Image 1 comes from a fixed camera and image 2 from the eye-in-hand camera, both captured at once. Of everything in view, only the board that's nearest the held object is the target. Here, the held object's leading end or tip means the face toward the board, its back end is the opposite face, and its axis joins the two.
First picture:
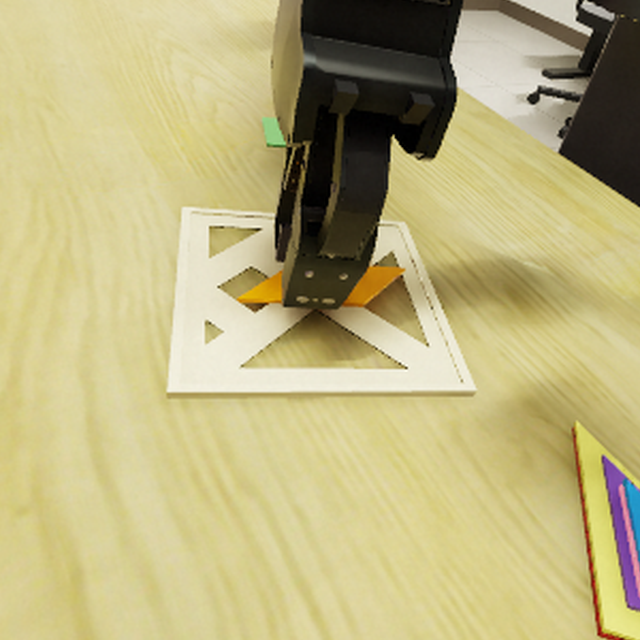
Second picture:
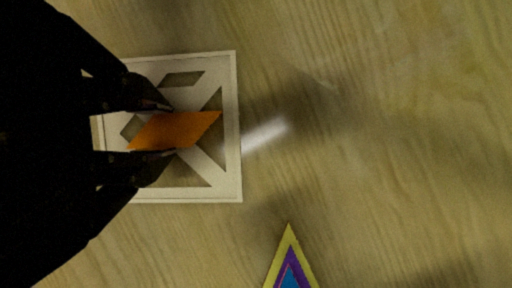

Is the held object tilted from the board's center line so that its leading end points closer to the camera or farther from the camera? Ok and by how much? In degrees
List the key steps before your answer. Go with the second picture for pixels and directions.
Leading end at (173, 130)
10 mm back along its center line: (167, 130)
If it were straight, that would be at (167, 130)
The difference has a component of 0.1 px closer to the camera
At about 1.15 px/mm, that's 0.1 / 1.15 = 0.1 mm
Its back end leans asin(0.1 / 10) = 1° that way, so its leading end points farther from the camera
Final answer: 1° farther
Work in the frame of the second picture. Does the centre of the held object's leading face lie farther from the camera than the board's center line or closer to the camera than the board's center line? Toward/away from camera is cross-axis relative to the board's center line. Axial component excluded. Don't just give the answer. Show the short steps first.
The second picture: leading end at (173, 130), board at (167, 131)
The first picture: leading end at (327, 285), board at (311, 290)
Let g be the gap along the axis, d the offset away from the second picture's camera, and s the offset downward in the second picture
s ≈ -1.0 mm
In the second picture it looks -5.0 mm out along the axis: 0.51 g + 0.86 d = -5.0
In the first picture it looks 4.1 mm out along the axis: 0.77 g - 0.16 d - 0.62 s = 4.1
Solving: g = 2.9 mm, d = -7.6 mm
Final answer: closer
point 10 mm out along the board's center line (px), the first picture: (315, 275)
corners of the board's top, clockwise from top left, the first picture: (190, 213), (398, 226), (464, 387), (179, 387)
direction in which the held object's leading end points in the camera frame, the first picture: [-0.19, 0.78, 0.59]
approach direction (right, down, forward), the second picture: [0.08, -0.09, 0.99]
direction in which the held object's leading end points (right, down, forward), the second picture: [0.08, -0.10, 0.99]
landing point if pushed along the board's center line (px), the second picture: (175, 130)
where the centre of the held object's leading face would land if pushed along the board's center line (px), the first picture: (326, 289)
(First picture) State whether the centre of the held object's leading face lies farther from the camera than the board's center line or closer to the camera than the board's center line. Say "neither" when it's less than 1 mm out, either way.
farther
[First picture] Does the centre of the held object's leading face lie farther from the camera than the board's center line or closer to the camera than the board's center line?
farther
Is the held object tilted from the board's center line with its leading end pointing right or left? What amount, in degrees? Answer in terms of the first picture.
1° left
